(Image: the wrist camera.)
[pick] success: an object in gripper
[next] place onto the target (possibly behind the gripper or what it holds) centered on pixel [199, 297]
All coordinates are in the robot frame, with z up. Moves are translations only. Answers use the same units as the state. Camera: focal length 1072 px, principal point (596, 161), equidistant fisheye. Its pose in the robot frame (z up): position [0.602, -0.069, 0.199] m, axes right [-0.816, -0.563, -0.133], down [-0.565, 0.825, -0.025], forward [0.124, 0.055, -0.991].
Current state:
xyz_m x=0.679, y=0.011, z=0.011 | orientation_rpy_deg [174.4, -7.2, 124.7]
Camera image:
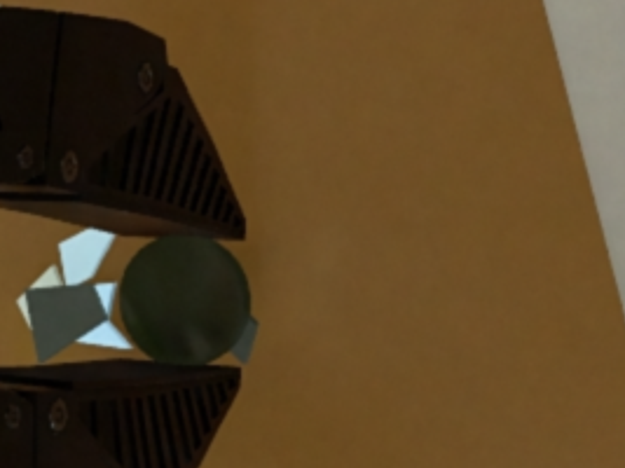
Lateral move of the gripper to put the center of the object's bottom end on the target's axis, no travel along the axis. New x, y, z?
x=0.679, y=0.011, z=0.011

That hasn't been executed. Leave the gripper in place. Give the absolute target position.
x=0.679, y=0.011, z=0.011
